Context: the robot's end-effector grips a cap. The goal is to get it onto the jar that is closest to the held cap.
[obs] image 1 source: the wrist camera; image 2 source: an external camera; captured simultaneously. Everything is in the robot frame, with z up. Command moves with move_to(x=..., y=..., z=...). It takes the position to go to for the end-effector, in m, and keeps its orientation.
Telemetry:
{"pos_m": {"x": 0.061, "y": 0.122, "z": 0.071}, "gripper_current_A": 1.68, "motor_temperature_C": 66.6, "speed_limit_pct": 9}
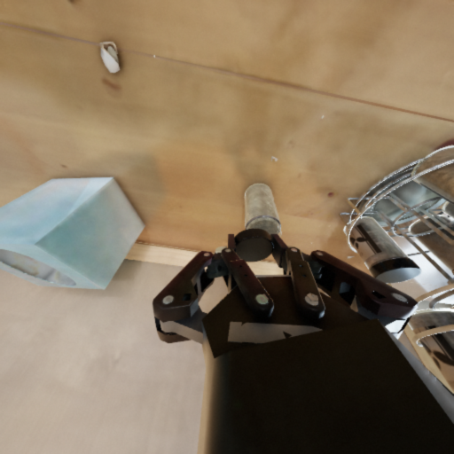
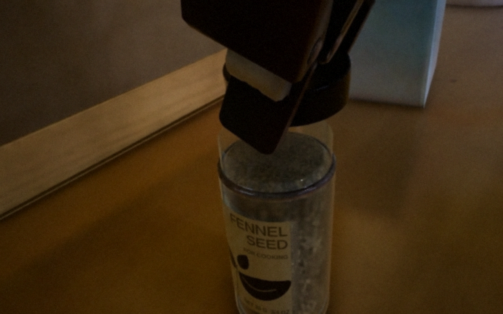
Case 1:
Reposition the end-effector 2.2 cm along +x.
move_to(x=0.083, y=0.122, z=0.071)
